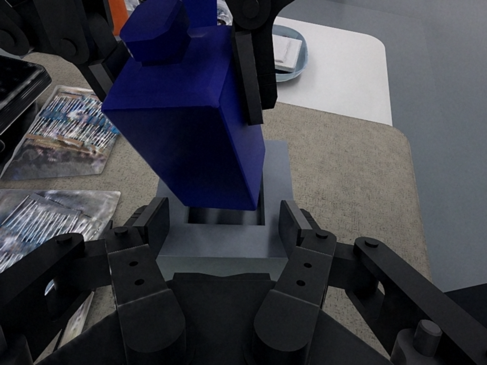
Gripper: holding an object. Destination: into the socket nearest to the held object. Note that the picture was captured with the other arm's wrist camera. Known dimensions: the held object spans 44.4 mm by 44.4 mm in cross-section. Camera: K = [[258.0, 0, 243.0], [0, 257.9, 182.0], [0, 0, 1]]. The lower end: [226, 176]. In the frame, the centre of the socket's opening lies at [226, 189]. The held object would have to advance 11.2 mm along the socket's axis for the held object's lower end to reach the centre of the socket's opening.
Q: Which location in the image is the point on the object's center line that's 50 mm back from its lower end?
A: [199, 119]

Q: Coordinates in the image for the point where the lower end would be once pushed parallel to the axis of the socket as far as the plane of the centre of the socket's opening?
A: [226, 186]

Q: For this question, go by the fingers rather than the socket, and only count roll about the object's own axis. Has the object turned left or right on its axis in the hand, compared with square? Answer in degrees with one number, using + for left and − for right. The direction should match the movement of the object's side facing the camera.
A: 11

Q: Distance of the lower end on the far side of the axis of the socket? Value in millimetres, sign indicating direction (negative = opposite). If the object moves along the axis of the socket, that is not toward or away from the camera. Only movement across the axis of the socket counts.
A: 2.5

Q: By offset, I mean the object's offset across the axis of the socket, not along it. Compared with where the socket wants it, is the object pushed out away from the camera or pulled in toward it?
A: Pushed out

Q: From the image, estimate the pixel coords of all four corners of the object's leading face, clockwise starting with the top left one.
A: [201, 148], [266, 148], [256, 211], [184, 206]

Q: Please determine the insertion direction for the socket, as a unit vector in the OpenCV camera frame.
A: [-0.07, 0.52, 0.85]

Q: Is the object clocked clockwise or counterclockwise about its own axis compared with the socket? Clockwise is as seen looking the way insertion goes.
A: clockwise

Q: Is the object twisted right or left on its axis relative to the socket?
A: left

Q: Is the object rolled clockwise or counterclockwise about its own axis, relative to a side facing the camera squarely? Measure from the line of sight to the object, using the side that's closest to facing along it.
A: clockwise

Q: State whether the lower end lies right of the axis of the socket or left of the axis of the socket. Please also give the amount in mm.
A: left, 0.1 mm

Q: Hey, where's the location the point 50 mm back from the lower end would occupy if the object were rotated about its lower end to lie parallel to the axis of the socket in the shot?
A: [228, 117]

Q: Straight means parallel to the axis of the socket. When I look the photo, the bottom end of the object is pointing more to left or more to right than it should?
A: right

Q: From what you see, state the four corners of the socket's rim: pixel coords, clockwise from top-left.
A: [191, 157], [262, 160], [265, 226], [183, 223]

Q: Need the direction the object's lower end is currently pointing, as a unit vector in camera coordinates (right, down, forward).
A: [0.19, 0.51, 0.84]

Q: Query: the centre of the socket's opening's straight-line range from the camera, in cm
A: 16.9 cm
